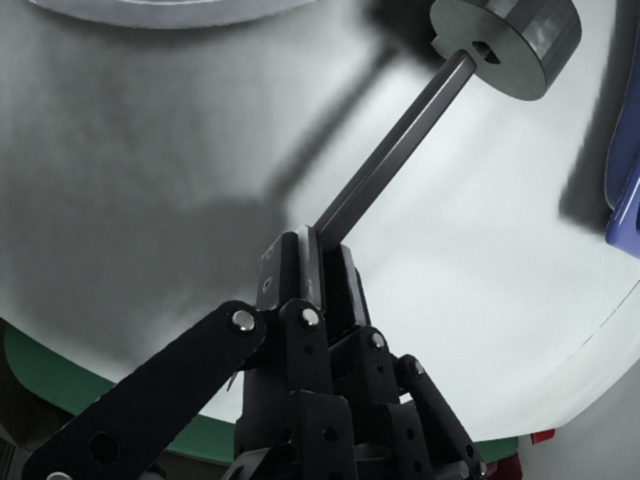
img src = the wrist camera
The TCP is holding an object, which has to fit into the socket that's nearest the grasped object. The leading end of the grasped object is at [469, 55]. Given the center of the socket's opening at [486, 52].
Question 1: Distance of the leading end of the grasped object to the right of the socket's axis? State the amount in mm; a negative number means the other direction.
-3.9
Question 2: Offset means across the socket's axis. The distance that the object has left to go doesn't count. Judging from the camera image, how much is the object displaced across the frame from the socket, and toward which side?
3.9 mm toward the left
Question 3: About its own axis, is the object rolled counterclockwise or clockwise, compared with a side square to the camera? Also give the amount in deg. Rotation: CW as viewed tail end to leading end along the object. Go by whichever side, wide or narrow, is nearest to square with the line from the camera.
clockwise, 33 degrees
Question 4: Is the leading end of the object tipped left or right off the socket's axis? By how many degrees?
left, 1 degree
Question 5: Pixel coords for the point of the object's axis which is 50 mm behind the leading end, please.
[386, 159]
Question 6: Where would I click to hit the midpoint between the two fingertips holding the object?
[310, 250]
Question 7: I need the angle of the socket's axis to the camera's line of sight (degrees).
63 degrees
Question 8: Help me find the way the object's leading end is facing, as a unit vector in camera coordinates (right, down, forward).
[0.58, -0.73, -0.36]
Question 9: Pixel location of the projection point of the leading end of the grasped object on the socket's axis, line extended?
[477, 63]
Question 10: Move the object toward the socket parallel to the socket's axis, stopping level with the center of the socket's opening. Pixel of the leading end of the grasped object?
[478, 44]
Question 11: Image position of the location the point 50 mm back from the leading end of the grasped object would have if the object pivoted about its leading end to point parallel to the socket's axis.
[385, 157]
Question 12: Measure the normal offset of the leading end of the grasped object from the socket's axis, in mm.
4.1 mm
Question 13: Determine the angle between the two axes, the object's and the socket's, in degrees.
1 degree
